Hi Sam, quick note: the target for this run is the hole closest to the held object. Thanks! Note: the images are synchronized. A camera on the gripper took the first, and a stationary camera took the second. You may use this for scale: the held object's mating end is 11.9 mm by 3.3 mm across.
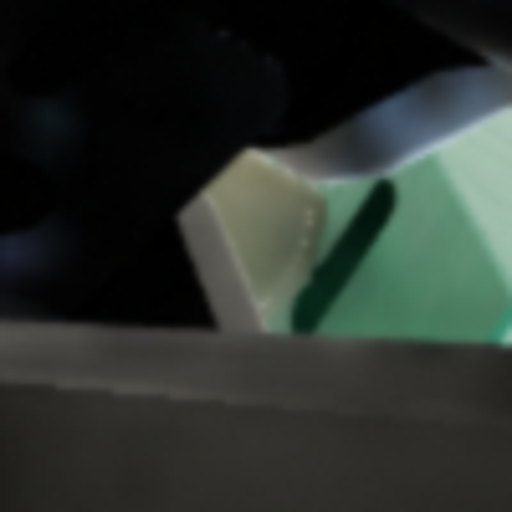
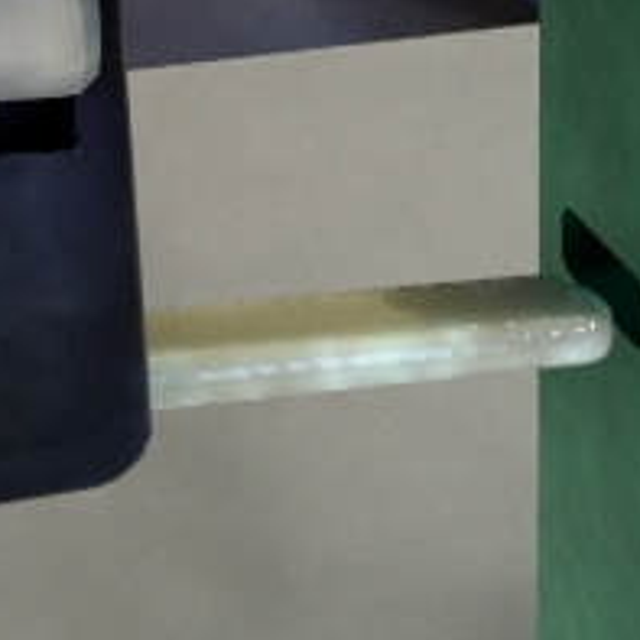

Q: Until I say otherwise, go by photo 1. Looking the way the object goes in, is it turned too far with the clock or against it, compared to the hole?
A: Against it

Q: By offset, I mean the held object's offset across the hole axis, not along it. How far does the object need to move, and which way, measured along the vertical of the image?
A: 2.0 mm toward the top

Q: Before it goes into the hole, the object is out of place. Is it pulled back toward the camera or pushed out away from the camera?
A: Pushed out

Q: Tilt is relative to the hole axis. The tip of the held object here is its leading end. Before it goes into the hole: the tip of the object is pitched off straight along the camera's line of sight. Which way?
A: Away from the lens
